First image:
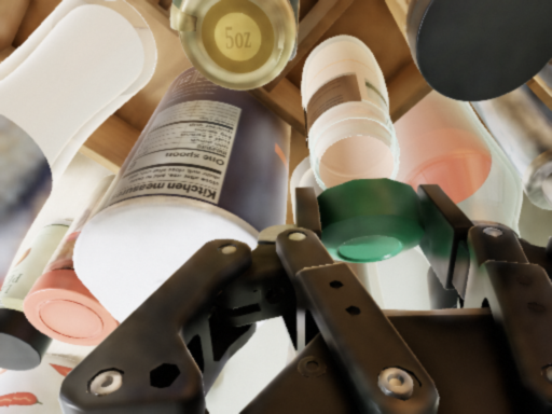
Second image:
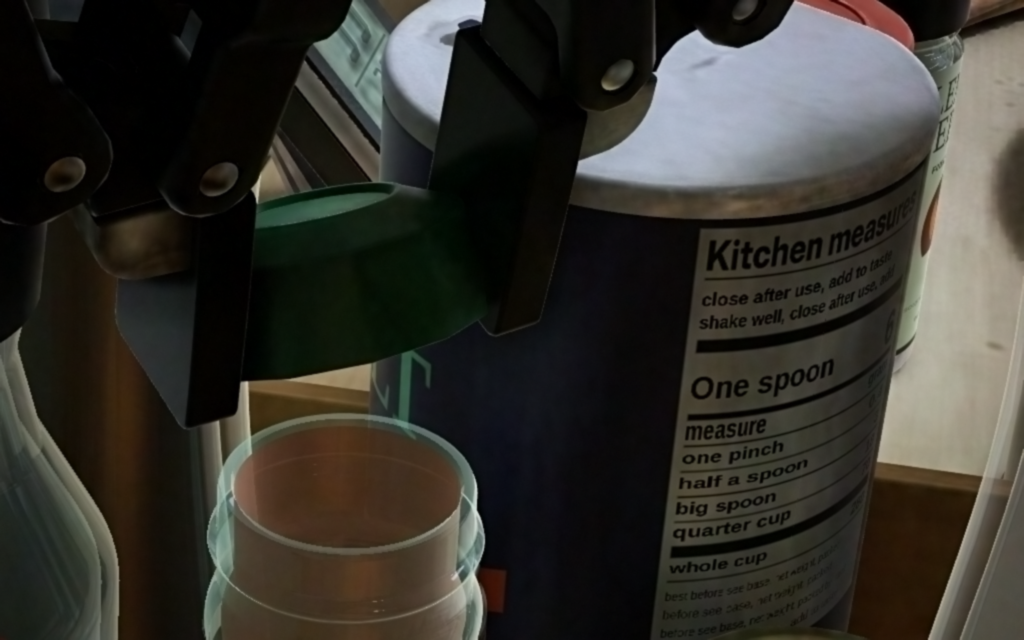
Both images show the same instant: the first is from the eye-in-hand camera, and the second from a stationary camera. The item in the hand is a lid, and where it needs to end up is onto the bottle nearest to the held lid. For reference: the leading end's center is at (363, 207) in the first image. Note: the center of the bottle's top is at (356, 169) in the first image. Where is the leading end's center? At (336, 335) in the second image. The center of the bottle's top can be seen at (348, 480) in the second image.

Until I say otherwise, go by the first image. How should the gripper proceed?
Tilt the lid's rear end 22° nearer to the camera, pivoting on its leading end. Move the lid 3 mm nearer to the camera. Then push it straight on.
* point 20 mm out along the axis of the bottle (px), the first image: (361, 199)
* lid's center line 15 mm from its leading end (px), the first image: (368, 243)
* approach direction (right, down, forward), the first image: [0.05, -0.63, 0.77]
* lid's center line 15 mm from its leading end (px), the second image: (312, 224)
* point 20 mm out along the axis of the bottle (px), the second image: (352, 351)
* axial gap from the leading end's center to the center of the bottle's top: 21 mm
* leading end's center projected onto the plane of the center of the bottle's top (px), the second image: (332, 471)
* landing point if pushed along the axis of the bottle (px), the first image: (357, 174)

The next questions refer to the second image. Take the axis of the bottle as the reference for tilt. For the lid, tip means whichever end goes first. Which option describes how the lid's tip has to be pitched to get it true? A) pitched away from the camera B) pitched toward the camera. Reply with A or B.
A

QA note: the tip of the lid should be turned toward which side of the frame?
Left
